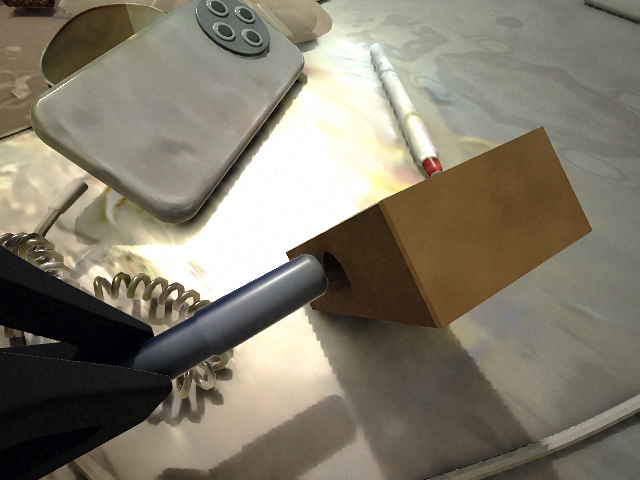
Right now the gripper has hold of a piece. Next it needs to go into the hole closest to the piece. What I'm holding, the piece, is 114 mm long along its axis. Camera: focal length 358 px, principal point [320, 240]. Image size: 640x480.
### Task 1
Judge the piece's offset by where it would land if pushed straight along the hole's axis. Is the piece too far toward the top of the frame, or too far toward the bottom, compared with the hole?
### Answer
Too far toward the top
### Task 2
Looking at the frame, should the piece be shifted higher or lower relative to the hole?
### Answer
Lower
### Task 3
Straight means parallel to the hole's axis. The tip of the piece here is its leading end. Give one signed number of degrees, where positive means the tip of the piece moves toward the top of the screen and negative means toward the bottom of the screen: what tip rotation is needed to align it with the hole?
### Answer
-2.5
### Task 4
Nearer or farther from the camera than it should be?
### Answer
farther
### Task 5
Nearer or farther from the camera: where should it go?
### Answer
nearer
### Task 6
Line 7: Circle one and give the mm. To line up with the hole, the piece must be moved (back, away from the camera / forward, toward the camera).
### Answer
Forward, toward the camera, 3.9 mm
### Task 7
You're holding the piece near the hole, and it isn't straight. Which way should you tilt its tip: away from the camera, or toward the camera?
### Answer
away
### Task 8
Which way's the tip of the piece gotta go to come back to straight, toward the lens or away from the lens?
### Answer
Away
